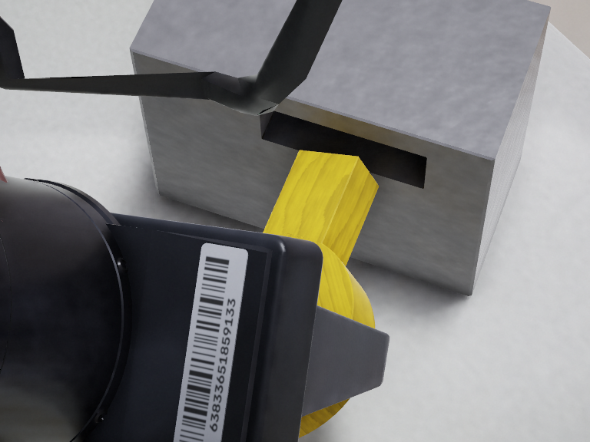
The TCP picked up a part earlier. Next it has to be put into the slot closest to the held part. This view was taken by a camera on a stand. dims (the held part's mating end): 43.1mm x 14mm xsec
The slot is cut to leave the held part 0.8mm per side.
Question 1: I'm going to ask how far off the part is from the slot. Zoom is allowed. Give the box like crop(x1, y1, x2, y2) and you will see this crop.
crop(200, 40, 500, 340)
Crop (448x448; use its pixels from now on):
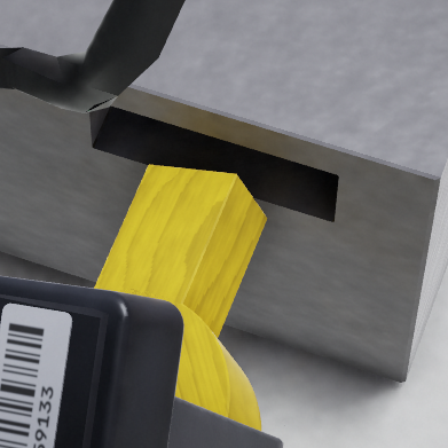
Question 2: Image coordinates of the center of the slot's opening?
(212, 161)
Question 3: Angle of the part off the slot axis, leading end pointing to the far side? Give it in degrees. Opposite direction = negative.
-4
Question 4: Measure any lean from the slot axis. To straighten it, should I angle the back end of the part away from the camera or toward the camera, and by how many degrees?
Toward the camera, 4 degrees
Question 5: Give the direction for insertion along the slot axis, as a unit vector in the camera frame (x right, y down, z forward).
[0.35, -0.82, 0.45]
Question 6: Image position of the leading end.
(208, 190)
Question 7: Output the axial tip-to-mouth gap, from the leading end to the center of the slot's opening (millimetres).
3.6 mm
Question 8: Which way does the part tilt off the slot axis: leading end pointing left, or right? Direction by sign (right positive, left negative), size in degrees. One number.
0
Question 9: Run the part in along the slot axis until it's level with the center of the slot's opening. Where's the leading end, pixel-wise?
(215, 173)
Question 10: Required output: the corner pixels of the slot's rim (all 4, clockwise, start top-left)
(88, 99), (339, 175), (334, 222), (92, 147)
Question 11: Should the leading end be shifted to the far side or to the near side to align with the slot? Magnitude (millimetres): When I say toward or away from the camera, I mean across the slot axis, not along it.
Near side, 3.6 mm
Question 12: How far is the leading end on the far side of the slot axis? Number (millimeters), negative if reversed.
3.6
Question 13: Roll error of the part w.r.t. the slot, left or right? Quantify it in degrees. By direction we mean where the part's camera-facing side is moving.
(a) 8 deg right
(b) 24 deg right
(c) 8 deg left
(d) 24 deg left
d
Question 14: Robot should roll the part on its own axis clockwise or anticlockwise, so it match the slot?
clockwise
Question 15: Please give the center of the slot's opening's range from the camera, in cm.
40.9 cm
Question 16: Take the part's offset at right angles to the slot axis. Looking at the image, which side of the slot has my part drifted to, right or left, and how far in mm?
Right, 1.3 mm
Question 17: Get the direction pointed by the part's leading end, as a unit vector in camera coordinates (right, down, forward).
[0.37, -0.85, 0.39]
